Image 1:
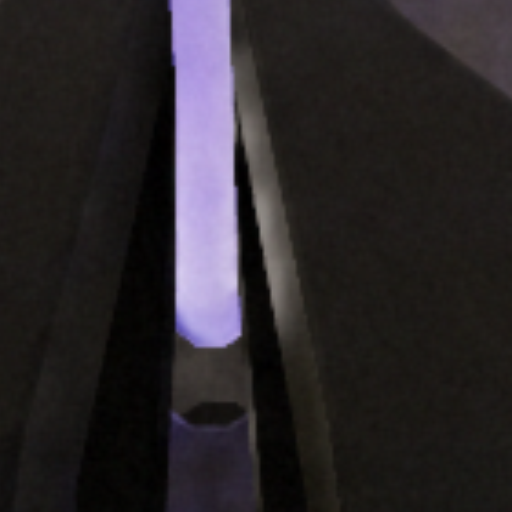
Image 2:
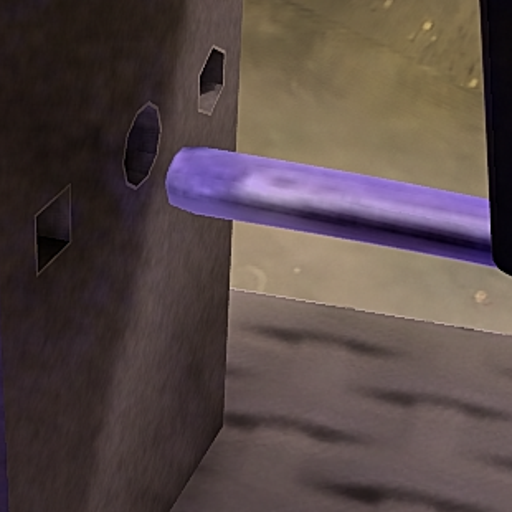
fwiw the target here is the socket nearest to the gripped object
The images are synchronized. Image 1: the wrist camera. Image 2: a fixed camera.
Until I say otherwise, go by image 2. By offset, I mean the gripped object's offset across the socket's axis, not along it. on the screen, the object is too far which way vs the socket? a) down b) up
a

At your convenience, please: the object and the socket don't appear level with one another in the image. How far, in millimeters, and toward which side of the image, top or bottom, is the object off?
Toward the bottom, 2.3 mm

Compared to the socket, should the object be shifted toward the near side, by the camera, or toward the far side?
Toward the near side, 1.3 mm.
